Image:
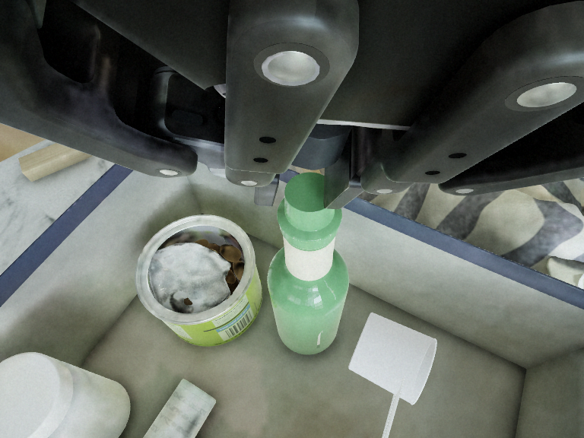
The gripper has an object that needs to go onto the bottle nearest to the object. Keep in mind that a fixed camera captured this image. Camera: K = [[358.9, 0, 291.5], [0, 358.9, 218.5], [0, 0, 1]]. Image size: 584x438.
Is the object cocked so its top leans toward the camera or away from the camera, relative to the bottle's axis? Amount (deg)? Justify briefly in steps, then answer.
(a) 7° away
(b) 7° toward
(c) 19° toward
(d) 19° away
If it were straight, the object would be seen about 45° from end-on
It's seen about 38° from end-on
Its top leans 45 - 38 = 7° toward the camera, so its lower end points away from the camera
Final answer: b

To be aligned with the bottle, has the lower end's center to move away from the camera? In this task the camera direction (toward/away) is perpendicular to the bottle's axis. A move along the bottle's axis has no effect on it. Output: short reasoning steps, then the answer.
Lower end at [309, 140], bottle at [309, 191]
Gap along the axis ≈ 30.7 mm
Pushed straight on, it lands at [308, 198]
Its miss has a component of 7.1 px toward the camera
Scale that way ≈ 2.05 px/mm
Offset = 7.1 / 2.05 = 3.5 mm
Final answer: Yes

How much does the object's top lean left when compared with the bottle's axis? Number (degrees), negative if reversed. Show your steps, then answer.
Lower end at [309, 140]
10 mm back along its center line: [313, 119]
If it were straight, that would be at [309, 115]
The difference has a component of 4.6 px right
At about 3.43 px/mm, that's 4.6 / 3.43 = 1.3 mm
Its top leans asin(1.3 / 10) = 7° that way, so its lower end points left
Final answer: -7

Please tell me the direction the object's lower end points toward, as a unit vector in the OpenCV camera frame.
[-0.10, 0.42, 0.90]

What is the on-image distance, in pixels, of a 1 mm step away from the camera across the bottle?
2.0
